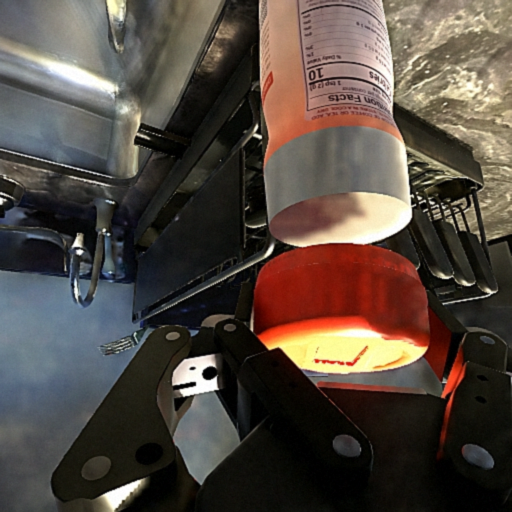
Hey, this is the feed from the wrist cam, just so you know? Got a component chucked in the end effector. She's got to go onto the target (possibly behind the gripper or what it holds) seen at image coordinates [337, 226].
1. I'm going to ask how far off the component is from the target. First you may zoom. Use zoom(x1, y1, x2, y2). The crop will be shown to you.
zoom(200, 180, 480, 460)
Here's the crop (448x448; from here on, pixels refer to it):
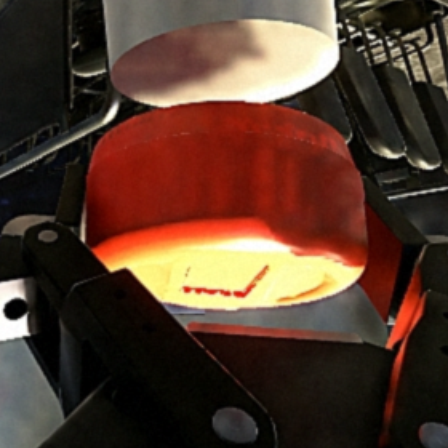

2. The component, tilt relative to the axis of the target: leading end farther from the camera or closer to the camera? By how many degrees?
13° farther

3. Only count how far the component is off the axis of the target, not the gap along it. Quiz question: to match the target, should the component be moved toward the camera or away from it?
Toward it

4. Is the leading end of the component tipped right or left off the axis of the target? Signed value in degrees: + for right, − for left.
2

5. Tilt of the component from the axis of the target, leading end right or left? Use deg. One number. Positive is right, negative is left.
2

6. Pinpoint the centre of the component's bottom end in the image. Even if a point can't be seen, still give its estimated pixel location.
[214, 165]

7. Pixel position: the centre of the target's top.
[219, 74]

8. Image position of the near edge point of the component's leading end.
[207, 99]

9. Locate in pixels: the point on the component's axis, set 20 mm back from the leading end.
[217, 231]

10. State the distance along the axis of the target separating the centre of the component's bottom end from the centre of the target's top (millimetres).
27.6

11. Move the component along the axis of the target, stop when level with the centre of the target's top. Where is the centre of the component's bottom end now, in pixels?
[206, 78]
